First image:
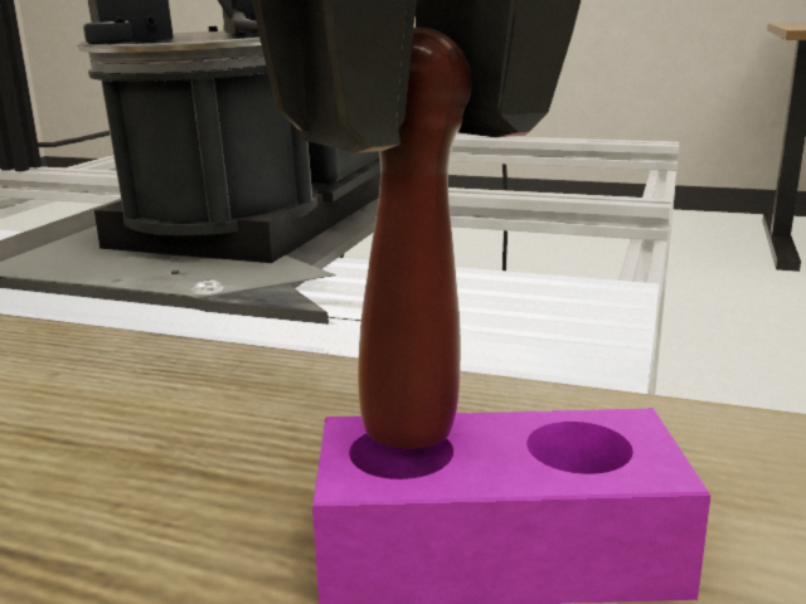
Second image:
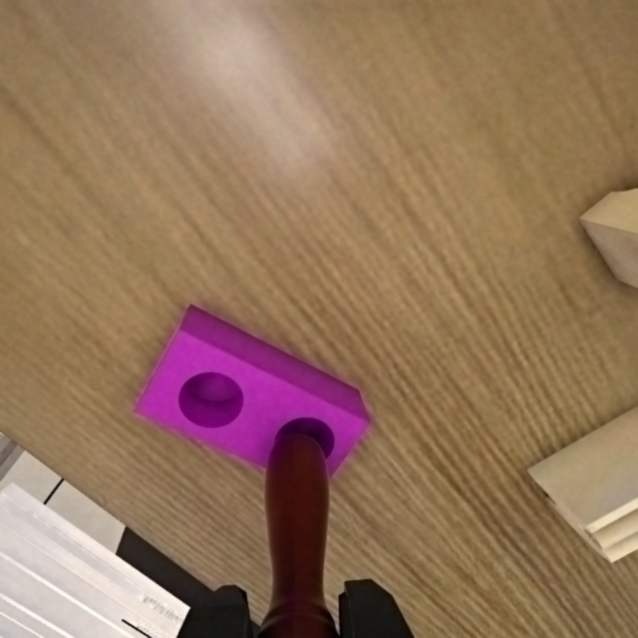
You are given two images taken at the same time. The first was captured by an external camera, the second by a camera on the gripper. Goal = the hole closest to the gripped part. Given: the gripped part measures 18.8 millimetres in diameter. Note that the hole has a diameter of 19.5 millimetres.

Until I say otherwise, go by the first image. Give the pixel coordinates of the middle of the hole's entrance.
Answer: [401, 450]
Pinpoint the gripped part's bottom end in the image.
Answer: [407, 430]
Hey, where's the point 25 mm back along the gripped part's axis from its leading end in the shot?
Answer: [410, 304]
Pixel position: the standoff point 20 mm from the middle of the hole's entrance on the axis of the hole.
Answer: [399, 352]
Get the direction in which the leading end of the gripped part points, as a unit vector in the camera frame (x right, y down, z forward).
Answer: [-0.02, 0.95, 0.30]
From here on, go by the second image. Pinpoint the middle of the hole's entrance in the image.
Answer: [304, 443]
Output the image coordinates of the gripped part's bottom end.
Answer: [296, 454]
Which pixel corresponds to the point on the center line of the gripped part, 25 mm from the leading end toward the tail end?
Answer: [297, 512]
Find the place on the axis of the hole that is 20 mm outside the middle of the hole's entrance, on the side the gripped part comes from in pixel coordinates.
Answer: [309, 485]
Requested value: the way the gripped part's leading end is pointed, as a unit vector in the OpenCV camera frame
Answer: [-0.05, -0.37, 0.93]
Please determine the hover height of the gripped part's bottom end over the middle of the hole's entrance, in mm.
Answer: 3
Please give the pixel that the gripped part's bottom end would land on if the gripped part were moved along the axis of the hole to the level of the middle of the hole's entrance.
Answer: [296, 449]
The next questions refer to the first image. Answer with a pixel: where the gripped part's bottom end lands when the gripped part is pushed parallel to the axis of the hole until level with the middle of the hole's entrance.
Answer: [407, 442]
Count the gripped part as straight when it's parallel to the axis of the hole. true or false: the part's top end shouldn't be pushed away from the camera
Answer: true
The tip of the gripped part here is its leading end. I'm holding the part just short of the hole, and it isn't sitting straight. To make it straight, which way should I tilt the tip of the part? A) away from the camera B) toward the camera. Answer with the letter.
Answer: A
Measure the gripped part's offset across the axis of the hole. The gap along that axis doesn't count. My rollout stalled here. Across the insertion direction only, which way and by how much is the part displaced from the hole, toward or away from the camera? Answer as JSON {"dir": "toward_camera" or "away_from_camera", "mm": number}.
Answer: {"dir": "away_from_camera", "mm": 3}
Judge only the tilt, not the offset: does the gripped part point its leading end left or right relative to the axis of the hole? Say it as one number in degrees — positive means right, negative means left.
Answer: -2.3
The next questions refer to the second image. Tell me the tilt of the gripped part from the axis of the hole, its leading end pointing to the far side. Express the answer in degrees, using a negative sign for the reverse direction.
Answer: -0.3
